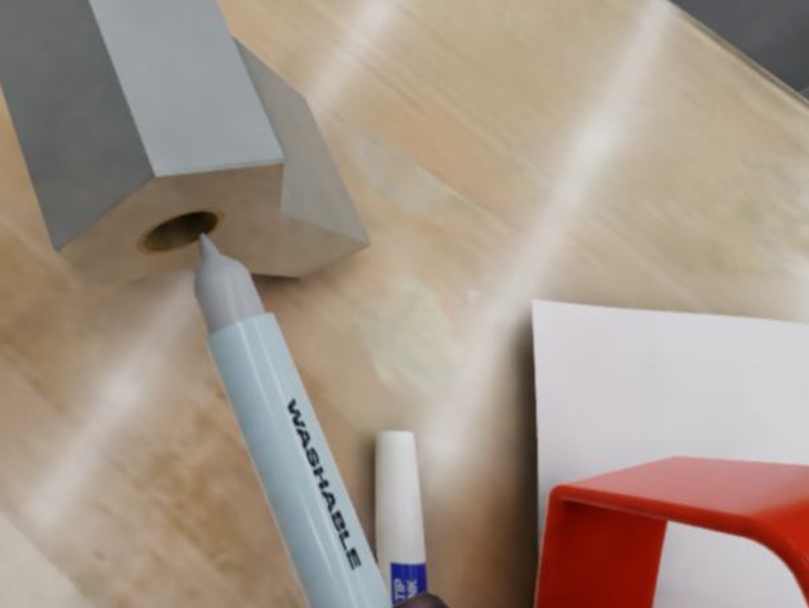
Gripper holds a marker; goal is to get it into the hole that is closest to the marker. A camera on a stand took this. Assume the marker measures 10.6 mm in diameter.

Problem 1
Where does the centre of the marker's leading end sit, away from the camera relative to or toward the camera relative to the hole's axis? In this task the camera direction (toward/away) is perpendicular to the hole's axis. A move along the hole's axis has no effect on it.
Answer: Toward

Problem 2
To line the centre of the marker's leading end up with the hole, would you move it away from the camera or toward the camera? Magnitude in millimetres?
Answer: Away, 3.9 mm

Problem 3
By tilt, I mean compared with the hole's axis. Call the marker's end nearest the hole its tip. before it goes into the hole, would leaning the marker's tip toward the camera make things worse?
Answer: yes

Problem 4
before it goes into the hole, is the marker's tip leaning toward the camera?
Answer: yes
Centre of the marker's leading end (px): [201, 234]
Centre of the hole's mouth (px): [181, 232]
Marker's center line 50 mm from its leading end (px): [336, 574]
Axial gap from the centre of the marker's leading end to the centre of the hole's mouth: 3.0 mm
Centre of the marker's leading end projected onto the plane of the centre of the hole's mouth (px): [194, 216]
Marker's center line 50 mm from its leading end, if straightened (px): [335, 579]
